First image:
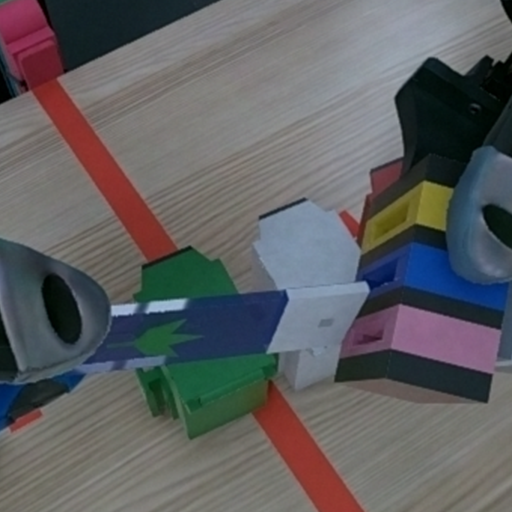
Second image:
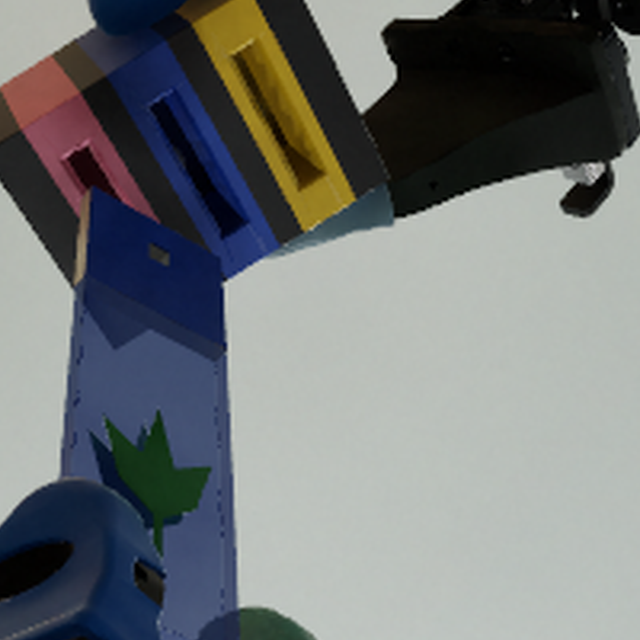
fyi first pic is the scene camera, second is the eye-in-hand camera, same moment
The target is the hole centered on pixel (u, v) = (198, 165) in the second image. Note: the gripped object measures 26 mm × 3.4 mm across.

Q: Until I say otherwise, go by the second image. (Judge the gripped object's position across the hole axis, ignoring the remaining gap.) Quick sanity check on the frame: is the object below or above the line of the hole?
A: Below

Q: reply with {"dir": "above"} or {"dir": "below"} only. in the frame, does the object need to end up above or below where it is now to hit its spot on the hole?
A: {"dir": "above"}

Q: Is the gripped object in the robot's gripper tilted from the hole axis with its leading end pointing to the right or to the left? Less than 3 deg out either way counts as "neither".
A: right

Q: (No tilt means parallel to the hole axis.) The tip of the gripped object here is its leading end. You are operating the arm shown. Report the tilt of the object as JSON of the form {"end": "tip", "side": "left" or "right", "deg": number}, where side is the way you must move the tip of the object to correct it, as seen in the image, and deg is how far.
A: {"end": "tip", "side": "left", "deg": 14}

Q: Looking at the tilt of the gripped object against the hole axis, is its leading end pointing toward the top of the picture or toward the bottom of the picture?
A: up

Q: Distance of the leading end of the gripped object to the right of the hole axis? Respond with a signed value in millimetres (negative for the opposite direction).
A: -9.0

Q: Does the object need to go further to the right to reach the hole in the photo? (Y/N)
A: Y

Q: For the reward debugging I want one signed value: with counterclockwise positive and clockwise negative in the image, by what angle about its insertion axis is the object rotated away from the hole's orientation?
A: 28°

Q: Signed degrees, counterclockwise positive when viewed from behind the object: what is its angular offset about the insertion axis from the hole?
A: +28

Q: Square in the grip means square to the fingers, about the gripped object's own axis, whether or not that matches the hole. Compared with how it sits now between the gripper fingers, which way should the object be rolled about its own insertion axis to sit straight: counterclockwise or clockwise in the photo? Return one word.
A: clockwise

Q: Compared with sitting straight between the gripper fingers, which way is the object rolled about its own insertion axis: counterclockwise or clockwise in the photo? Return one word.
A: counterclockwise

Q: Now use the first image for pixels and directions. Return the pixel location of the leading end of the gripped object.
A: (353, 314)

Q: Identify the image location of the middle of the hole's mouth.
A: (377, 277)

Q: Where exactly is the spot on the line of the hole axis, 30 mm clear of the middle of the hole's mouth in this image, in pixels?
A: (272, 250)

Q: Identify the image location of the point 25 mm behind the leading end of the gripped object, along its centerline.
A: (264, 323)

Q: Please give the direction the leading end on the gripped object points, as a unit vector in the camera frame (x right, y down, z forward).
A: [0.96, -0.10, 0.27]

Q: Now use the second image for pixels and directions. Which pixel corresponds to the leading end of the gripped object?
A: (153, 228)

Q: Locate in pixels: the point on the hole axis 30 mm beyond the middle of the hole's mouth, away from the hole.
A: (258, 233)

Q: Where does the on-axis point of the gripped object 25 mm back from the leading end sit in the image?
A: (152, 333)

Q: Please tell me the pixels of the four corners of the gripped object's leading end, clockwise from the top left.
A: (92, 184), (222, 257), (210, 270), (80, 198)

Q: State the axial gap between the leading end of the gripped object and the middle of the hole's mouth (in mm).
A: 5.5

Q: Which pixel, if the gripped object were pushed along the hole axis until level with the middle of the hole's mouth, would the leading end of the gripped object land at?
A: (144, 216)

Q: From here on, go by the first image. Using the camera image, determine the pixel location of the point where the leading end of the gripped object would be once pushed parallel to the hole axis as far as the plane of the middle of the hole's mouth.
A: (372, 319)
